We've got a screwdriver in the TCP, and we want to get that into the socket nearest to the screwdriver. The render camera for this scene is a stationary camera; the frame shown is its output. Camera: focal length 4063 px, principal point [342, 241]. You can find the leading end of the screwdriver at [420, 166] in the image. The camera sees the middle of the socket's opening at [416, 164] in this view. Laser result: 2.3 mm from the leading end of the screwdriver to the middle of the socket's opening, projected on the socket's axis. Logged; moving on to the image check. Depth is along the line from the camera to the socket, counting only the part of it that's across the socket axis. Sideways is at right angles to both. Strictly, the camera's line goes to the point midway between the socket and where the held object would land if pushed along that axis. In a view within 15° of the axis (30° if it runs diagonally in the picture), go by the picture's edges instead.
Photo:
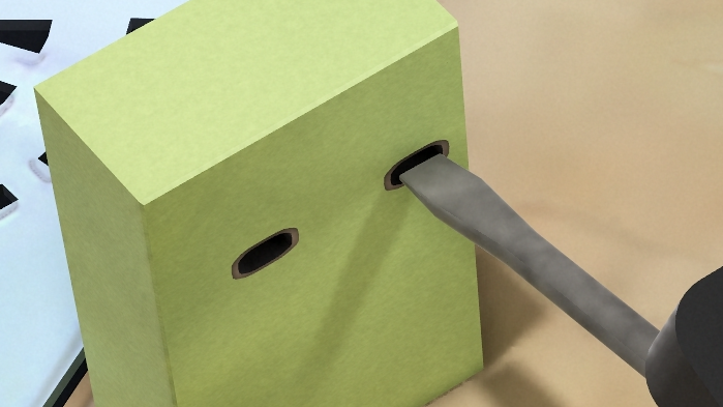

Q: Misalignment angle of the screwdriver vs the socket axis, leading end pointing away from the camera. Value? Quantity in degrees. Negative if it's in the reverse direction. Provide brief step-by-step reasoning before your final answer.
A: Leading end at [420, 166]
30 mm back along its center line: [540, 263]
If it were straight, that would be at [547, 295]
The difference has a component of 23.2 px towards the camera
At about 3.84 px/mm, that's 23.2 / 3.84 = 6.0 mm
Its tail end leans asin(6.0 / 30) = 12° that way, so its leading end points away from the camera
Answer: 12
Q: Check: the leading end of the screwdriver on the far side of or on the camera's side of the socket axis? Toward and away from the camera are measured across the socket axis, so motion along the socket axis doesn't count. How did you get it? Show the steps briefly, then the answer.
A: Leading end at [420, 166], socket at [416, 164]
Gap along the axis ≈ 2.3 mm
Pushed straight in, it lands at [410, 156]
Its miss has a component of 9.9 px towards the camera
Scale that way ≈ 3.95 px/mm
Offset = 9.9 / 3.95 = 2.5 mm
Answer: Camera's side
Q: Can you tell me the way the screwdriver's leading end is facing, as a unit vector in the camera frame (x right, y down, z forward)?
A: [-0.53, -0.45, 0.71]
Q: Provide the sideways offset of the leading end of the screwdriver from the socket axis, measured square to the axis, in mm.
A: 2.5 mm
